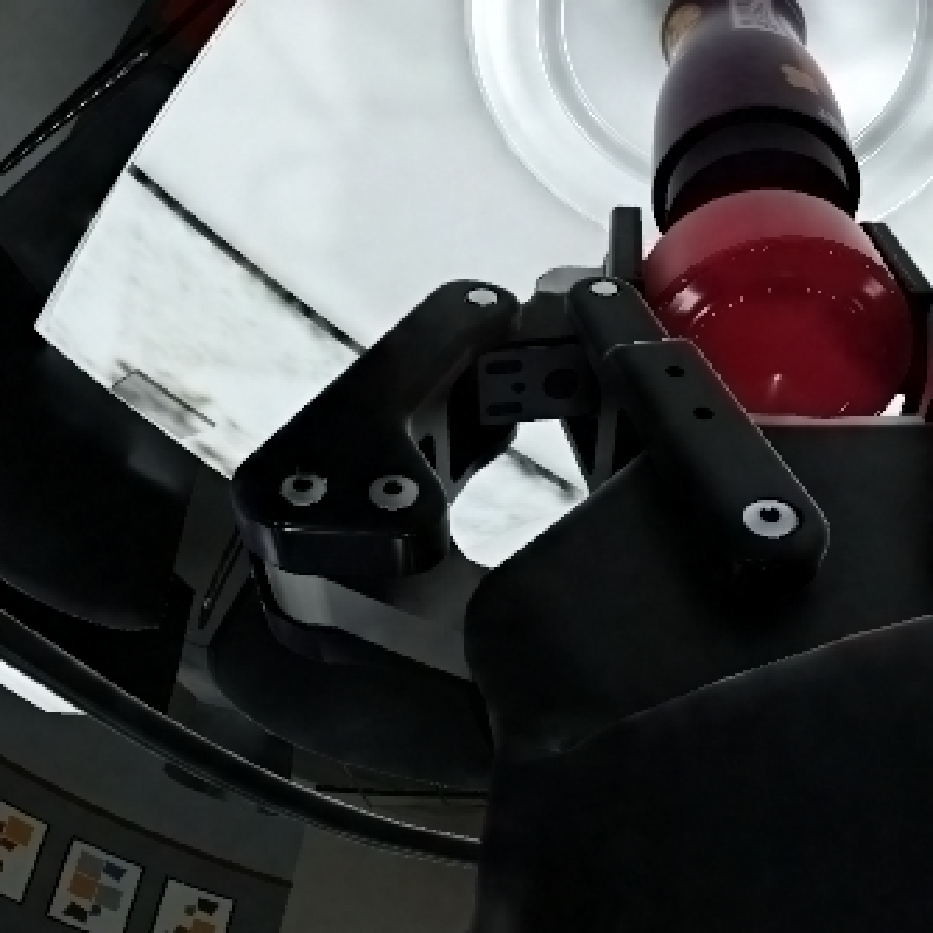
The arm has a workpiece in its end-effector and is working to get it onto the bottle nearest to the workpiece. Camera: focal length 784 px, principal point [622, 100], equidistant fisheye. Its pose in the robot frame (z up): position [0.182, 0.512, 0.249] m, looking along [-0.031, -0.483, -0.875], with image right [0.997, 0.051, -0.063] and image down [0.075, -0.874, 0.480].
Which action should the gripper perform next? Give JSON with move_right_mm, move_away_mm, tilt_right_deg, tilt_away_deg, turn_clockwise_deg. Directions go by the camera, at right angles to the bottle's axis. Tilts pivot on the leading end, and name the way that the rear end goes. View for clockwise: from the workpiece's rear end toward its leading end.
{"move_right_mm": 2.1, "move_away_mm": 0.0, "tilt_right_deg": -5, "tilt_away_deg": 12, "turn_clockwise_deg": 0}
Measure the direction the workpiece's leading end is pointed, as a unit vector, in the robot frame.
[-0.03, -0.23, -0.97]
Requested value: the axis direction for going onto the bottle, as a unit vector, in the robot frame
[0.00, 0.00, -1.00]
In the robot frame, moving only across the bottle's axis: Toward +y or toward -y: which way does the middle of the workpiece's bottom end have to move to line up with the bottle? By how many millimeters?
1 mm +y
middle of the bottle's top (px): [761, 229]
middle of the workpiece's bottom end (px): [759, 304]
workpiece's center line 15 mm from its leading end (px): [771, 346]
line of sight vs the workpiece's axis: 32.0 deg
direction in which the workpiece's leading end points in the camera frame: [0.02, -0.27, 0.96]
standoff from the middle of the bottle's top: 24 mm
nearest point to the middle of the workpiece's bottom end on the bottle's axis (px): [770, 303]
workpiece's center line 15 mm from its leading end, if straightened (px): [765, 361]
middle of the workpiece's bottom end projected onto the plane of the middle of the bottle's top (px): [751, 230]
